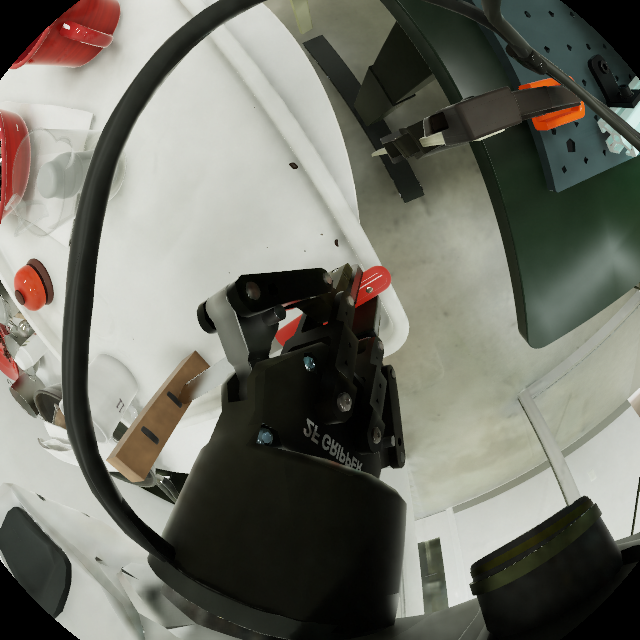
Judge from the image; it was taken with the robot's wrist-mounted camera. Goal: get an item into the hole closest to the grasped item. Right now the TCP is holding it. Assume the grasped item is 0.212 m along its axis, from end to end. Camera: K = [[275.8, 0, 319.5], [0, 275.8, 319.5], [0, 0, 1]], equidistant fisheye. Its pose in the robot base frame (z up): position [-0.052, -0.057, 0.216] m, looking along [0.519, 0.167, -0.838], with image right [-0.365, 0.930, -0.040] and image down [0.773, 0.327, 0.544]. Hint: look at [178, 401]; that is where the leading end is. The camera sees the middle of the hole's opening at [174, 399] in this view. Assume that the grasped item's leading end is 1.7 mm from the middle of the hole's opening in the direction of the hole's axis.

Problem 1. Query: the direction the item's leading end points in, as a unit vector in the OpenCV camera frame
[-0.82, 0.51, 0.27]

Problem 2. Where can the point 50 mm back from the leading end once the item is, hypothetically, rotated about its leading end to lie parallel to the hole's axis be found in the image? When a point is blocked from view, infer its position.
[209, 383]

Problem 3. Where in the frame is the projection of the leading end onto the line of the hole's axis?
[175, 398]

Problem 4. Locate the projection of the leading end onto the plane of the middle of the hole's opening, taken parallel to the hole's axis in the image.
[177, 401]

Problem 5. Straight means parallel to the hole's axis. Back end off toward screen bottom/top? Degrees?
Toward screen top, 1.5°

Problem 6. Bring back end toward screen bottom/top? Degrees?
Toward screen bottom, 1.5°

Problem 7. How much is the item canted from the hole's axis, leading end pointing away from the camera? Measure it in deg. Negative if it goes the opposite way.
-4.4

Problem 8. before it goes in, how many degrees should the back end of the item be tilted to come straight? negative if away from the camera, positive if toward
+4.4°

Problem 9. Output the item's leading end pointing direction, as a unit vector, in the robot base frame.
[0.83, -0.55, 0.08]

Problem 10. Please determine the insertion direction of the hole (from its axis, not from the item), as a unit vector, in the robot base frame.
[0.84, -0.55, 0.00]

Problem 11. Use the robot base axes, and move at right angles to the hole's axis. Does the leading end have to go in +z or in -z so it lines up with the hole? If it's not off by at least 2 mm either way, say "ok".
ok

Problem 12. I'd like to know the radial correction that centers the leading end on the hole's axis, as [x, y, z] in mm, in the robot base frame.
[-2.1, -3.2, 0.3]

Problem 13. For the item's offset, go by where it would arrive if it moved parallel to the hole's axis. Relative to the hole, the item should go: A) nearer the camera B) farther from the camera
A

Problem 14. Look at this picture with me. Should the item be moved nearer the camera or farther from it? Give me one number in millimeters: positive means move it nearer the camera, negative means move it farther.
+1.9 mm

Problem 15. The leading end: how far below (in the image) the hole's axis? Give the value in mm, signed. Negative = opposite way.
+3.3

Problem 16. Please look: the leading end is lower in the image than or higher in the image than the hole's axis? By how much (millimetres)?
lower, 3.3 mm
